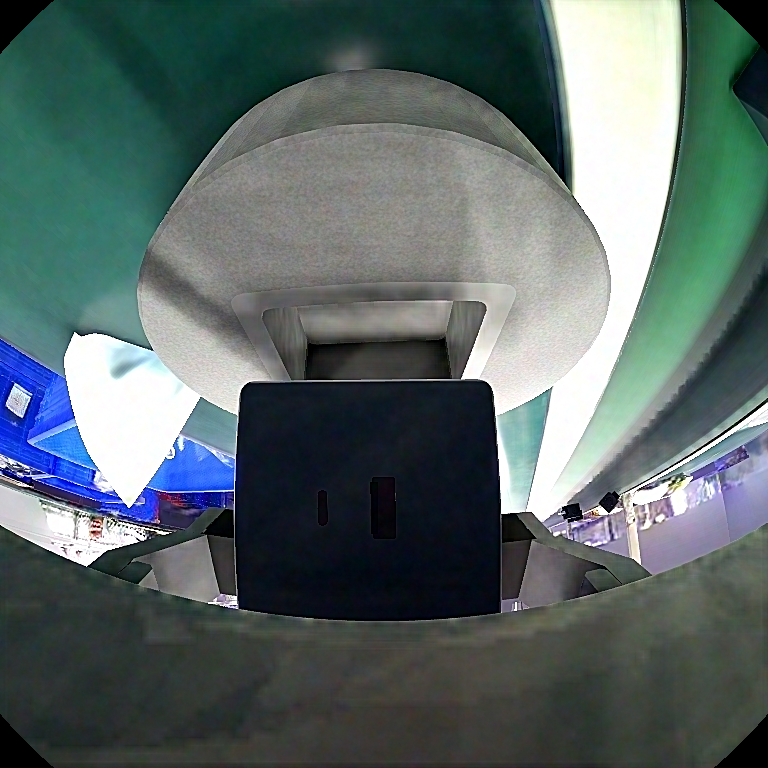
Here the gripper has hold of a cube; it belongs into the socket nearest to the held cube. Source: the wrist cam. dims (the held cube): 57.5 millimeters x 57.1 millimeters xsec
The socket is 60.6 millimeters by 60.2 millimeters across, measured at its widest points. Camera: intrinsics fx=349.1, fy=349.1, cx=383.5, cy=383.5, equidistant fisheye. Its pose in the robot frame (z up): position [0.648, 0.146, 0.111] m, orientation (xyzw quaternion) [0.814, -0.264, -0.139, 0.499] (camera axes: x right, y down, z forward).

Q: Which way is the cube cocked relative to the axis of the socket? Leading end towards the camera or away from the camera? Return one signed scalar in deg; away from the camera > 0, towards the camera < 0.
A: -11
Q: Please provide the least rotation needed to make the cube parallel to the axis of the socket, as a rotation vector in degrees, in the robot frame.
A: [-8, 7, 0]
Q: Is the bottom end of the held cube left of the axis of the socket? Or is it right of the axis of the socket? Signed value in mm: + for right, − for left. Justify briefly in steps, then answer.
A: Leading end at (367, 404), socket at (376, 363)
Gap along the axis ≈ 16.1 mm
Pushed straight in, it lands at (366, 356)
Its miss has a component of 9.3 px left
Scale that way ≈ 3.17 px/mm
Offset = 9.3 / 3.17 = 2.9 mm
So: -2.9
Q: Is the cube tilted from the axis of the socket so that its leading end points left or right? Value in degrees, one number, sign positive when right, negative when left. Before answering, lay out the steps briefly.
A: Leading end at (367, 404)
50 mm back along its center line: (369, 578)
If it were straight, that would be at (372, 584)
The difference has a component of 3.3 px left
At about 3.8 px/mm, that's 3.3 / 3.8 = 0.9 mm
Its tail end leans asin(0.9 / 50) = 1° that way, so its leading end points right
So: 1
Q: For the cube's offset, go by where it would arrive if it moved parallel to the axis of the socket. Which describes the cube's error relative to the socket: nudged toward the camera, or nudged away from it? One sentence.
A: It's nudged toward the camera.
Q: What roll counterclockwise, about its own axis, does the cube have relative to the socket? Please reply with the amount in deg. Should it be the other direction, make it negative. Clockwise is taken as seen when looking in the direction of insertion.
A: -2
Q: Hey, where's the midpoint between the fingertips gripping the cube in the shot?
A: (369, 538)
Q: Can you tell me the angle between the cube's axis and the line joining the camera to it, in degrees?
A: 77°
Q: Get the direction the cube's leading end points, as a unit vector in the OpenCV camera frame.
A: [-0.02, -0.96, 0.29]
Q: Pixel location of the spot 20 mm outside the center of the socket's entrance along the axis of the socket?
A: (378, 421)
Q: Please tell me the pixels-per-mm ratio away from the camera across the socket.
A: 1.6
